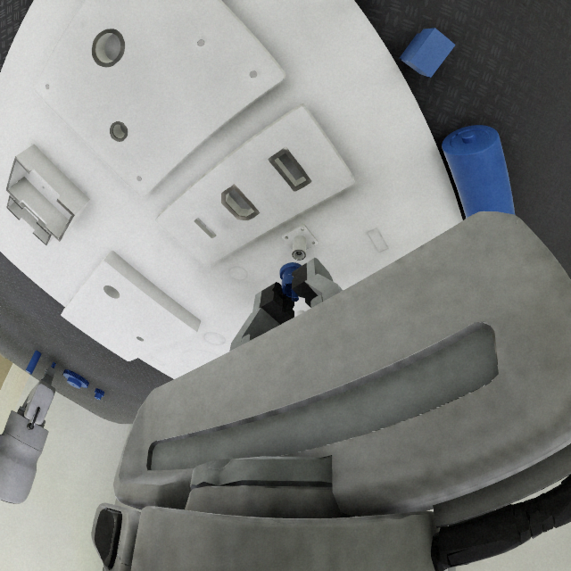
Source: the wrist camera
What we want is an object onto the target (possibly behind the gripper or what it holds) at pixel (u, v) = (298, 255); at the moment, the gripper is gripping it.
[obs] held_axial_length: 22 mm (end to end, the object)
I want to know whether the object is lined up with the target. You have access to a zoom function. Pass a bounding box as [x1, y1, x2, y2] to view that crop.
[250, 210, 350, 310]
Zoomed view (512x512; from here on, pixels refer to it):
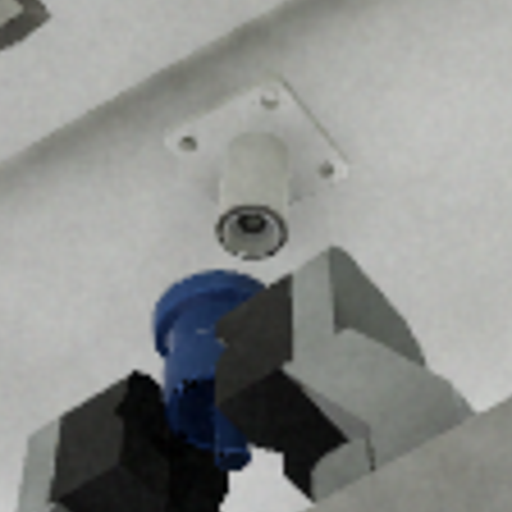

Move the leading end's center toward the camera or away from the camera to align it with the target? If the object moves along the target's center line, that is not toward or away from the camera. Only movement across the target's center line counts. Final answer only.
toward

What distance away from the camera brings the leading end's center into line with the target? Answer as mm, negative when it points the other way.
-3.3

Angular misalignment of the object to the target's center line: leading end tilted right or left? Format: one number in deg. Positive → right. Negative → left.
-9
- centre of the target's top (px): x=251, y=234
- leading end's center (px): x=214, y=315
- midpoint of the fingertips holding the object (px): x=223, y=372
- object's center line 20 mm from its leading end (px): x=232, y=446
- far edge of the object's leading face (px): x=211, y=360
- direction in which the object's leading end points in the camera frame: [-0.07, -0.72, 0.69]
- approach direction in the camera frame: [0.08, -0.72, 0.69]

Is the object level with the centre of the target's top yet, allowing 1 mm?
no
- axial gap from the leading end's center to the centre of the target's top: 10.7 mm
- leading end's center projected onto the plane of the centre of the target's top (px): x=221, y=253
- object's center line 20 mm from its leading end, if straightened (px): x=201, y=446
